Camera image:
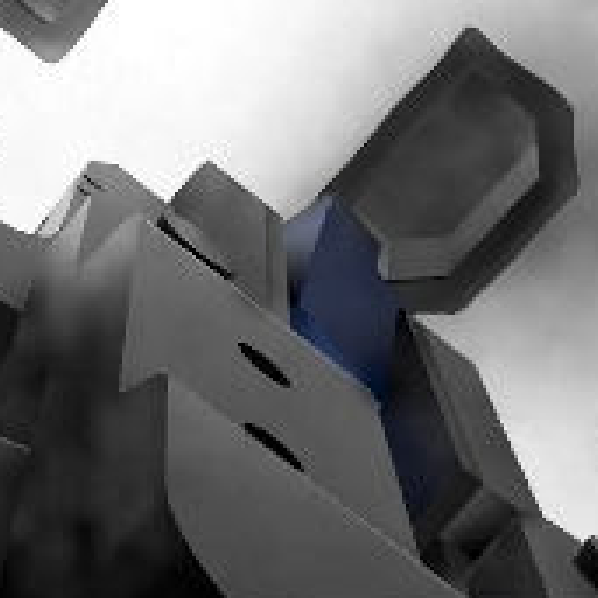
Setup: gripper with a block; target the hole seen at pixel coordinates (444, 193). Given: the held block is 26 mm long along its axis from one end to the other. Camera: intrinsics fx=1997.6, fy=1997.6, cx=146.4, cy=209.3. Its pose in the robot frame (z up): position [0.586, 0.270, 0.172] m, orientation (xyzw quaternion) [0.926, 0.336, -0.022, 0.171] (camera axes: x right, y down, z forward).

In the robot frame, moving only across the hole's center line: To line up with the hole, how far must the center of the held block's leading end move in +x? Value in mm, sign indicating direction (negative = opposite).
5.9
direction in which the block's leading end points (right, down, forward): [0.20, -0.40, 0.89]
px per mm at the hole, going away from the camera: 11.8
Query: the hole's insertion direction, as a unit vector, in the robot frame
[0.00, 0.00, -1.00]
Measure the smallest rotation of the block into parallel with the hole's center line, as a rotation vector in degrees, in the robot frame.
[-7, -2, 0]
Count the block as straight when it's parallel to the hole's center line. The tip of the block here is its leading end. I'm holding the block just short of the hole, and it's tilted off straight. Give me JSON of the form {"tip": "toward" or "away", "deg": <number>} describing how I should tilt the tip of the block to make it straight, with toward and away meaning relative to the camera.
{"tip": "away", "deg": 6.5}
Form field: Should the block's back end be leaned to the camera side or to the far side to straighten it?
The back end should be leaned 6.5° to the camera side.
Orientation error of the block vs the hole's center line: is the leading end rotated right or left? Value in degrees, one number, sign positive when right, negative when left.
1.9
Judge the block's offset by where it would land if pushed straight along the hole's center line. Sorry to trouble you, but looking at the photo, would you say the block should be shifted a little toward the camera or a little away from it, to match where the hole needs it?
toward
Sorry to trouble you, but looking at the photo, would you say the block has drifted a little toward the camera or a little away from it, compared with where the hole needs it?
away
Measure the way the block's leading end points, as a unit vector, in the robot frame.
[-0.03, 0.11, -0.99]
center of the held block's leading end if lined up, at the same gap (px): (443, 214)
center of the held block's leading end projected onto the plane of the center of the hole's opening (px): (291, 255)
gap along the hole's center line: 5.7 mm
